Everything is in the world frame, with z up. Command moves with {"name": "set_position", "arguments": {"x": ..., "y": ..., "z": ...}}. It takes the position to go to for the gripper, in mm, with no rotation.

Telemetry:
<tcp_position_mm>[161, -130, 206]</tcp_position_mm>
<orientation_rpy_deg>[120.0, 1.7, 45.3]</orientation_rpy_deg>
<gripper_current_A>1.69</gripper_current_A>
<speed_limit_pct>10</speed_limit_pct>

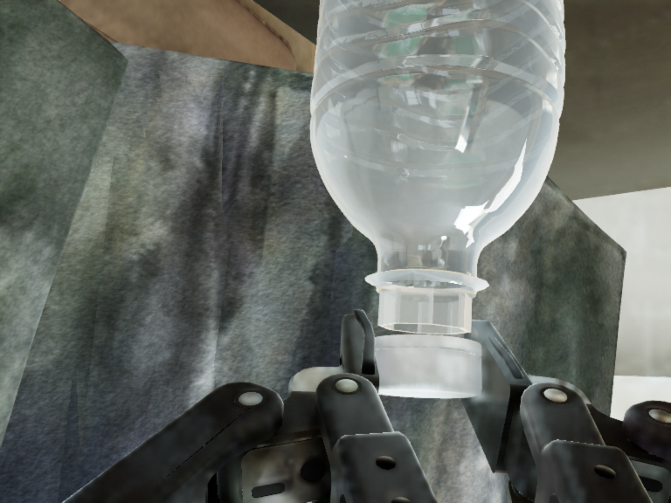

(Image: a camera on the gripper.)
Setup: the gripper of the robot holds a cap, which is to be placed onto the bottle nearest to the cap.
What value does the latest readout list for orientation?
[120.0, 1.7, 45.3]

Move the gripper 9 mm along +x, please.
{"name": "set_position", "arguments": {"x": 170, "y": -130, "z": 206}}
